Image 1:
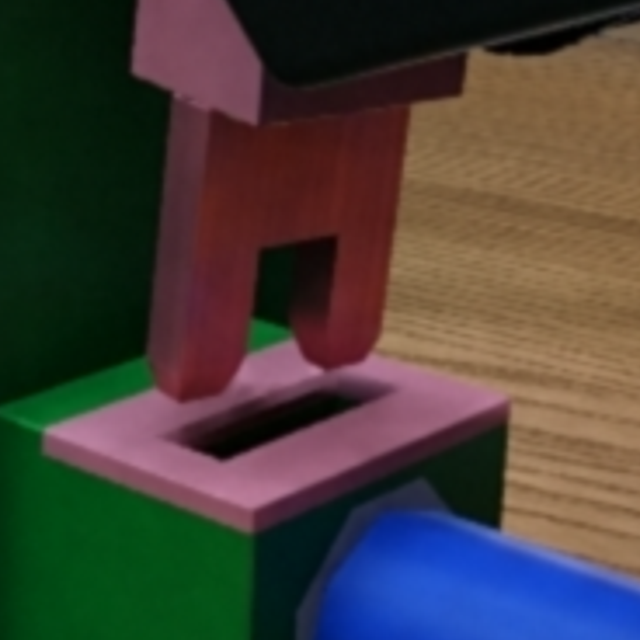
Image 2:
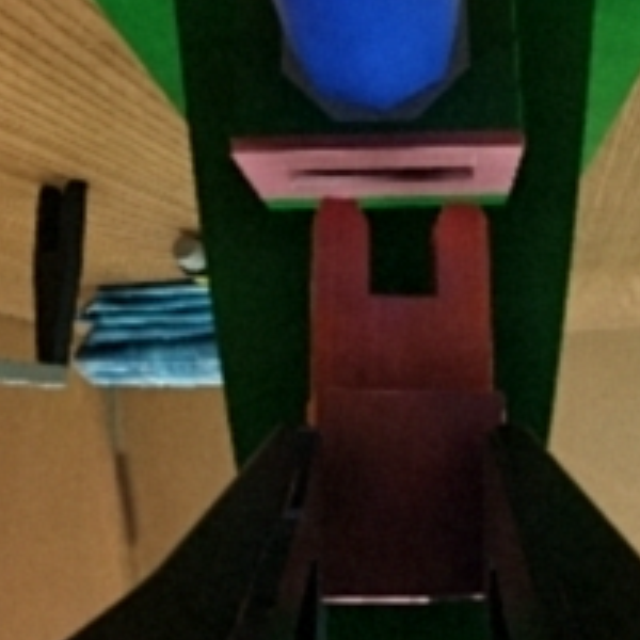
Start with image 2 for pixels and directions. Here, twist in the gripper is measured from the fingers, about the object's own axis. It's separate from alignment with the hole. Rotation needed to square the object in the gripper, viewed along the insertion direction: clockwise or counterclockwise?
Counterclockwise
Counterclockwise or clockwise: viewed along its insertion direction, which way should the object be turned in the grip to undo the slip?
It should be turned counterclockwise in the grip.
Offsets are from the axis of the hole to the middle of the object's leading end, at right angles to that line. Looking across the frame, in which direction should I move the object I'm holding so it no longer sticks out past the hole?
To the left.
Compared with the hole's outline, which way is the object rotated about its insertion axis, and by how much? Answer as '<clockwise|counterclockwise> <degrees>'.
clockwise 10
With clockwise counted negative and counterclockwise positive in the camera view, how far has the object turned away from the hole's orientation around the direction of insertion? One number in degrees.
-10°
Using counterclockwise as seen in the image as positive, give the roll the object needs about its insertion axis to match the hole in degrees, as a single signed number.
10
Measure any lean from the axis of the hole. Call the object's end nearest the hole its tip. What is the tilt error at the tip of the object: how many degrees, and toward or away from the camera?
5° away from the camera
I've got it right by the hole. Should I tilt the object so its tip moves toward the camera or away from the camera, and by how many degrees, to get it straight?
Tip toward the camera, 5°
